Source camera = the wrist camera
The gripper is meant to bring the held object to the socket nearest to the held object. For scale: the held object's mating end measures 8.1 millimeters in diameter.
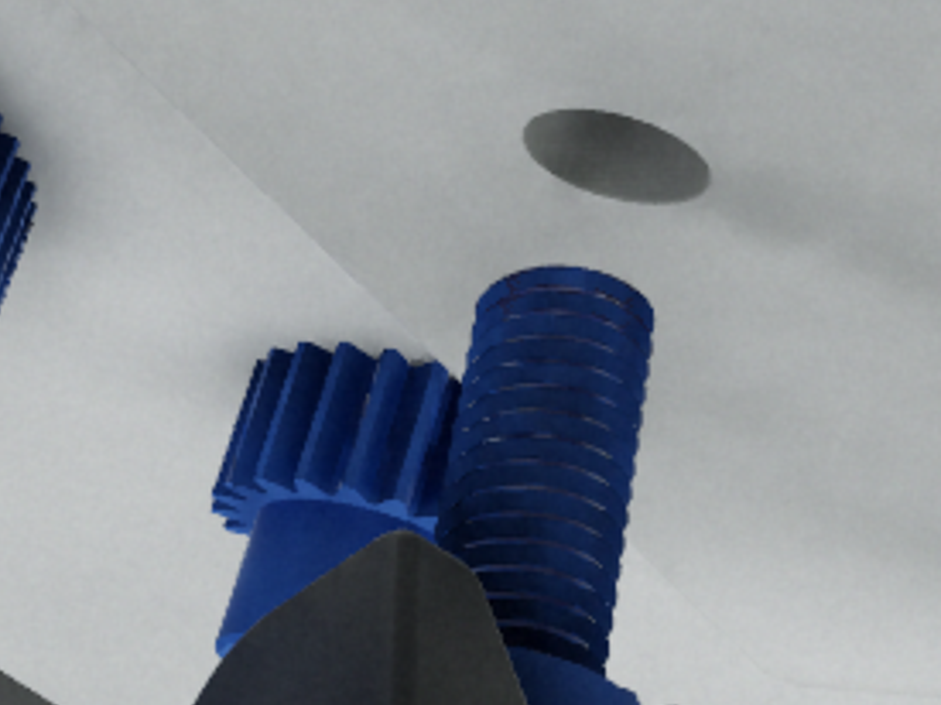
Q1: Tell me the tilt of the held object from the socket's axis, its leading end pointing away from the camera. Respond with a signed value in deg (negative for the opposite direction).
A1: 12.5
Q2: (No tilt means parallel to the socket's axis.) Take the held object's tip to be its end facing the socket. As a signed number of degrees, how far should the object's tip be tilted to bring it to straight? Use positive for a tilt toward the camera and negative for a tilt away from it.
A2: +12.5°
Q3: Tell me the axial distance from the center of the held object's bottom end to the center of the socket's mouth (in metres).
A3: 0.010
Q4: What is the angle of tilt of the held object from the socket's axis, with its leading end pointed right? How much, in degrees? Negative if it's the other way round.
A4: -5.5
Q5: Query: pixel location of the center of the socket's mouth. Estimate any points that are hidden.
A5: (616, 159)
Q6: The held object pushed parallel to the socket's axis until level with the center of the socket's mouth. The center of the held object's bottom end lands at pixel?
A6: (618, 132)
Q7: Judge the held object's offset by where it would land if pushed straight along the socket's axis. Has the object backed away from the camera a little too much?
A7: No
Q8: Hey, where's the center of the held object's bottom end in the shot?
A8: (566, 315)
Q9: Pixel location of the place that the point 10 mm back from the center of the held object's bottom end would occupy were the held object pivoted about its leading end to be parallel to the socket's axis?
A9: (507, 520)
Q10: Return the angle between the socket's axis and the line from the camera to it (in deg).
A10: 64.5
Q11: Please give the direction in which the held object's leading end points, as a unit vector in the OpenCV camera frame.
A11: [0.05, -0.77, 0.64]
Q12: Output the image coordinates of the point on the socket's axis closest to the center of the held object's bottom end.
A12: (564, 340)
